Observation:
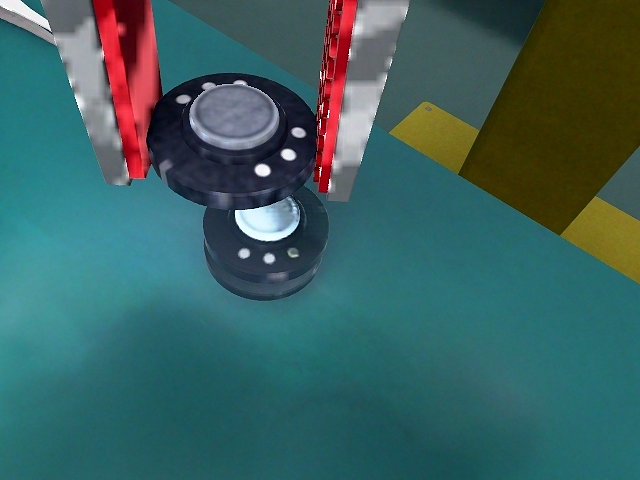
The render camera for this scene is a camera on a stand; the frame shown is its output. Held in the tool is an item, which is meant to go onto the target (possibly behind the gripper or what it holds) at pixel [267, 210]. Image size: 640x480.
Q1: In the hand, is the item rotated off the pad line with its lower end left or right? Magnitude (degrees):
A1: Left, 1°

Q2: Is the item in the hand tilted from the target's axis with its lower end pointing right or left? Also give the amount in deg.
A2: 0°

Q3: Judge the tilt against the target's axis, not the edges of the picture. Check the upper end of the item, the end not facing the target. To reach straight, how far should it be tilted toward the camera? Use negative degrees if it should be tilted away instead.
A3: -2°

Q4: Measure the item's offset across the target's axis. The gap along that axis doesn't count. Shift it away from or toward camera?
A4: Away

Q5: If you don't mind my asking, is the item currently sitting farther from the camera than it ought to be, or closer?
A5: closer

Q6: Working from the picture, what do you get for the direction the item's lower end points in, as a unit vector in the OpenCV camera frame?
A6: [-0.13, 0.55, 0.83]

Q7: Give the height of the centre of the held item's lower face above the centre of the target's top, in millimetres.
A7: 30.1 mm

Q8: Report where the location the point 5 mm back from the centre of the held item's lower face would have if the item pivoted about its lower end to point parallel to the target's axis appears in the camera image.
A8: (235, 127)

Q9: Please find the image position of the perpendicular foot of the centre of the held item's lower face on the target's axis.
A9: (271, 128)
